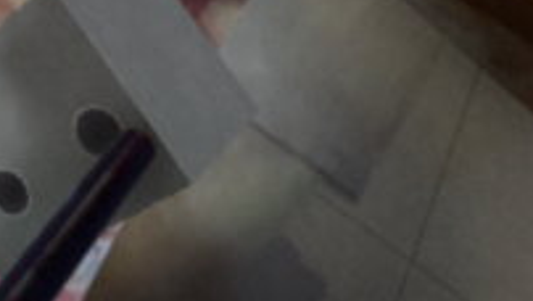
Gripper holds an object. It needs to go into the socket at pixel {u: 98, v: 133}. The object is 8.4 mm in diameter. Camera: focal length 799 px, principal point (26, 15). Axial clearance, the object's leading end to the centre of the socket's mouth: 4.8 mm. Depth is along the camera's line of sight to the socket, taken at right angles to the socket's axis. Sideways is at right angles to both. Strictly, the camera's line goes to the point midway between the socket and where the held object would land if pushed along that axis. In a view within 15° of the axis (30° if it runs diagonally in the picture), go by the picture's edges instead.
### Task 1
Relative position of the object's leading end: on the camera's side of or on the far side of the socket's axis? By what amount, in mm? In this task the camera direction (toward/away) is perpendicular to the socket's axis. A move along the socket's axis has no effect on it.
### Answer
8.5 mm to the camera's side
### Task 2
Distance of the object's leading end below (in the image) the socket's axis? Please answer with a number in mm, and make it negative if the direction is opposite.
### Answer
6.8
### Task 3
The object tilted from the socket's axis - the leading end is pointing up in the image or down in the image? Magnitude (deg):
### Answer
7 degrees up
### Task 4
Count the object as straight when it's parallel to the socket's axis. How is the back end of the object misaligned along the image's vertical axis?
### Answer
Tilted down
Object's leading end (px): (136, 147)
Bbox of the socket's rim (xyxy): [75, 108, 122, 158]
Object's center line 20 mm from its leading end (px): (93, 202)
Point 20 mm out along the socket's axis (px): (47, 172)
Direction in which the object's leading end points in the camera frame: [0.48, -0.35, 0.80]
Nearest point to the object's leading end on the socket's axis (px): (87, 142)
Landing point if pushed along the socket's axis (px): (146, 137)
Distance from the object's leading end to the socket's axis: 10.9 mm
